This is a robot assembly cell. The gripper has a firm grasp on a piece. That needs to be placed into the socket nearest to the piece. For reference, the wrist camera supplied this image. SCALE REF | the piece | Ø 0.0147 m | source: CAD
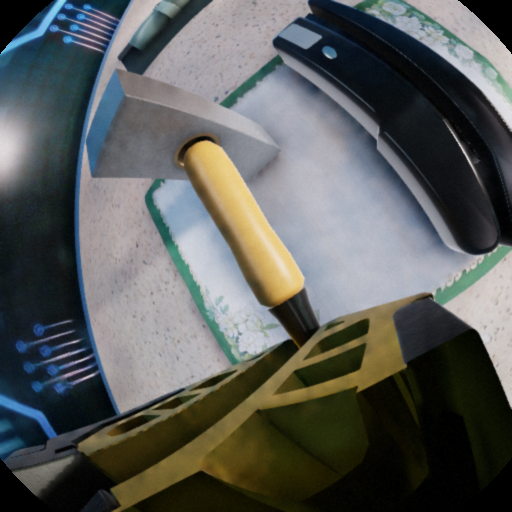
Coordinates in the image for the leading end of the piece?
[198, 150]

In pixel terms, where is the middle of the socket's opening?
[197, 152]

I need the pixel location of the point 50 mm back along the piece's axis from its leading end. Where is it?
[277, 282]

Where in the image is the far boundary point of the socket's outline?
[203, 162]

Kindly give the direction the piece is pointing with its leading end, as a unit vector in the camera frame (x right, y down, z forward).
[-0.51, -0.85, 0.11]

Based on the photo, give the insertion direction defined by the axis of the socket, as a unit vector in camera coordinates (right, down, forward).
[-0.51, -0.85, 0.16]

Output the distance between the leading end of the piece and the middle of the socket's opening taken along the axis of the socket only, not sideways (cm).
0.53 cm

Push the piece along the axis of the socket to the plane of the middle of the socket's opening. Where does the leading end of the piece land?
[192, 141]

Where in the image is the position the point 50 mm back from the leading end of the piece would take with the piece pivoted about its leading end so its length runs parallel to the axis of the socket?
[278, 281]

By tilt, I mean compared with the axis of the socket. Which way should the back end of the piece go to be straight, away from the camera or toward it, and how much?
Toward the camera, 3.0 degrees.

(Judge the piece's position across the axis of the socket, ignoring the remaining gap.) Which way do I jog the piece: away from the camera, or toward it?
away

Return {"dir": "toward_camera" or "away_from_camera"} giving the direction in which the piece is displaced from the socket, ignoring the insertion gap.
{"dir": "toward_camera"}

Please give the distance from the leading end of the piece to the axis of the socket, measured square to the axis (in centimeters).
0.68 cm
